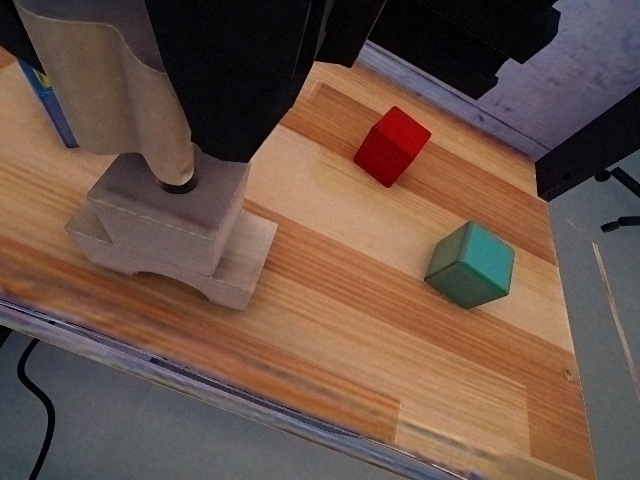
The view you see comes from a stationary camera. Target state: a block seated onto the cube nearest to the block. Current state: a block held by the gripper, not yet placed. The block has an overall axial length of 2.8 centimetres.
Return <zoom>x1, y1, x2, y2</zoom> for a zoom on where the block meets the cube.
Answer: <zoom>0, 0, 340, 340</zoom>
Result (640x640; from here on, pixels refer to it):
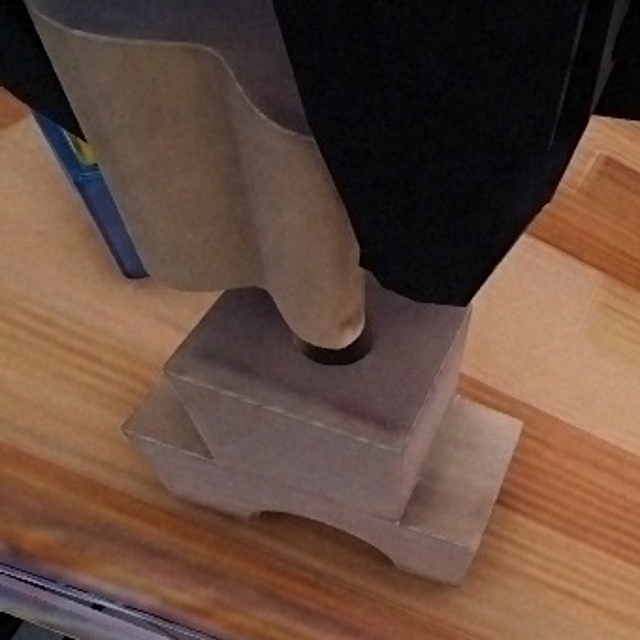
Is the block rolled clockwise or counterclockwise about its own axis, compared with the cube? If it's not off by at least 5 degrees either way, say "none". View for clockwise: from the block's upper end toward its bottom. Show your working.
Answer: Across its bottom, its midline runs from x=191, y=208 to x=388, y=288
Matched to the cube, that would run from x=192, y=207 to x=387, y=289
So it's rolled about 0°
So: none
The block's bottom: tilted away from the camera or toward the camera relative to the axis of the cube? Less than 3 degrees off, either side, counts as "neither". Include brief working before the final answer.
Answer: Bottom at x=293, y=249
20 mm back along its center line: x=271, y=96
If it were straight, that would be at x=266, y=94
The difference has a component of 2.1 px toward the camera
At about 6.9 px/mm, that's 2.1 / 6.9 = 0.3 mm
Its upper end leans asin(0.3 / 20) = 1° that way, so its bottom points away from the camera
So: neither
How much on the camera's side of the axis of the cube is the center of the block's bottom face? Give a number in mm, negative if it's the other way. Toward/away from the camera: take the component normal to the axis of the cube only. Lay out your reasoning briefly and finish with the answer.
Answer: Bottom at x=293, y=249, cube at x=336, y=328
Gap along the axis ≈ 9.7 mm
Pushed straight on, it lands at x=301, y=302
Its miss has a component of 27.7 px away from the camera
Scale that way ≈ 5.79 px/mm
Offset = 27.7 / 5.79 = 4.8 mm
So: -4.8
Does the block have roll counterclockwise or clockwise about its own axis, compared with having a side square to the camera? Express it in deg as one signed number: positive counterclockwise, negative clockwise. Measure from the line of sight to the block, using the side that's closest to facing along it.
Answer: -31
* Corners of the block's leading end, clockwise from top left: x=245, y=152, x=422, y=229, x=346, y=359, x=127, y=275
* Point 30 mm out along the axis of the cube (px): x=316, y=130
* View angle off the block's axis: 44 degrees
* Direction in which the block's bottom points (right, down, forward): [-0.35, 0.44, 0.83]
